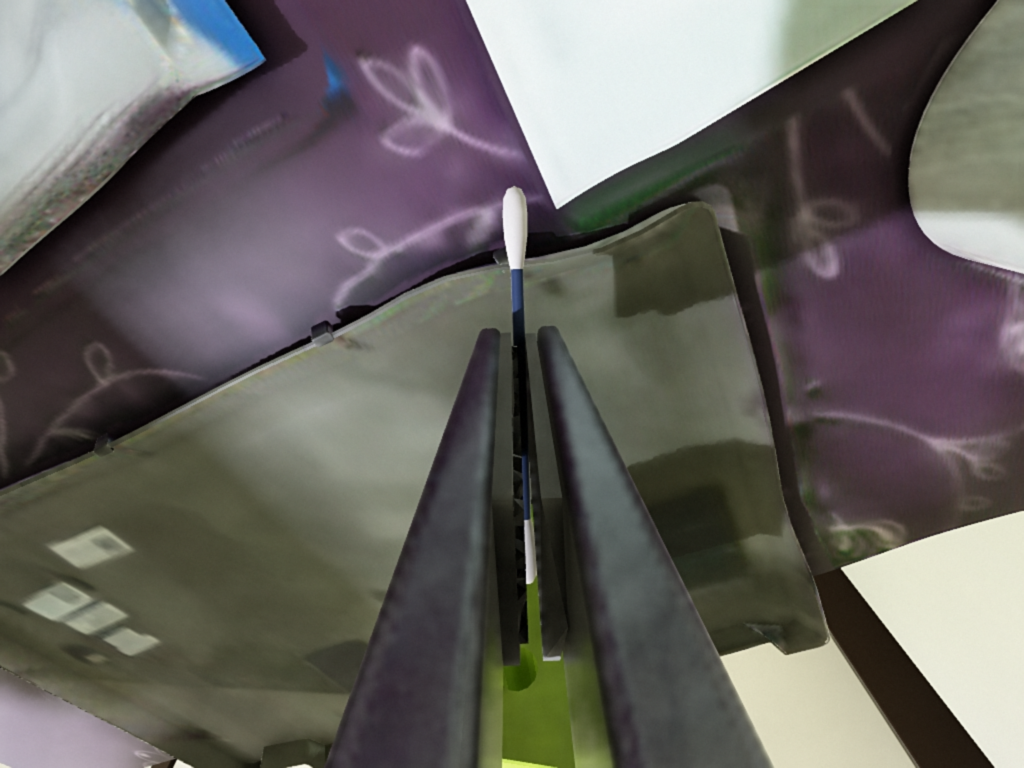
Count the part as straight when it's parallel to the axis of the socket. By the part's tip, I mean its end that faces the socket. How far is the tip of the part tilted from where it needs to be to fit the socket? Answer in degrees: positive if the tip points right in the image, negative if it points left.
-8°
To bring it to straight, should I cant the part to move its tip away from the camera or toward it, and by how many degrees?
Tip away from the camera, 19°
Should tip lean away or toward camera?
away
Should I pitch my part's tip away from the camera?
Yes.
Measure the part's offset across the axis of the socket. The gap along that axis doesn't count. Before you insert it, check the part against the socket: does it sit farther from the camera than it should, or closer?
Farther
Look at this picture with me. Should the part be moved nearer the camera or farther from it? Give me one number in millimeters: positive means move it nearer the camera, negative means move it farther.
+1.2 mm
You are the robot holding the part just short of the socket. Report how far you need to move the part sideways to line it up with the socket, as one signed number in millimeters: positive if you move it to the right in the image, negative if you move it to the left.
-6.0 mm
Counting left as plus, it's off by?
-6.0 mm
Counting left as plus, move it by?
6.0 mm
